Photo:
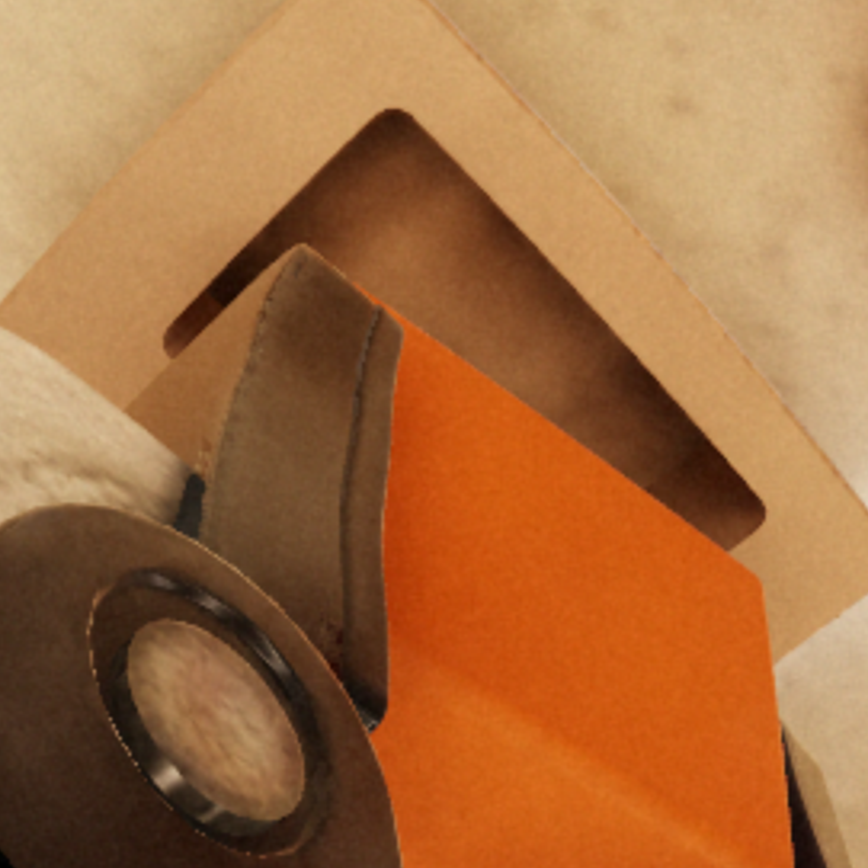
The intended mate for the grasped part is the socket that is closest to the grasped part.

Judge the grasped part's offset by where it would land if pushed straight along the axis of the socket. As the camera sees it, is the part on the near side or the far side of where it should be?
the far side

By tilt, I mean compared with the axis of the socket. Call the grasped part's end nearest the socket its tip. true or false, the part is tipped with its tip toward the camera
true

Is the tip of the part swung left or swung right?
It's swung right.

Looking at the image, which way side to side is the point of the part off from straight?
Right

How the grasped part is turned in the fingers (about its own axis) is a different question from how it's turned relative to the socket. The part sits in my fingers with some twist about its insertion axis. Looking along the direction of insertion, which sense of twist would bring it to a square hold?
Clockwise

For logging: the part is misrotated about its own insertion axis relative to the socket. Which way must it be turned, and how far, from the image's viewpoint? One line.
clockwise 10 degrees

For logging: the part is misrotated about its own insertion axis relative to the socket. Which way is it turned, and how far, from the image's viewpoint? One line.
counterclockwise 10 degrees

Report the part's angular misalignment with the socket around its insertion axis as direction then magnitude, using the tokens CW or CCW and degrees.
CCW 10
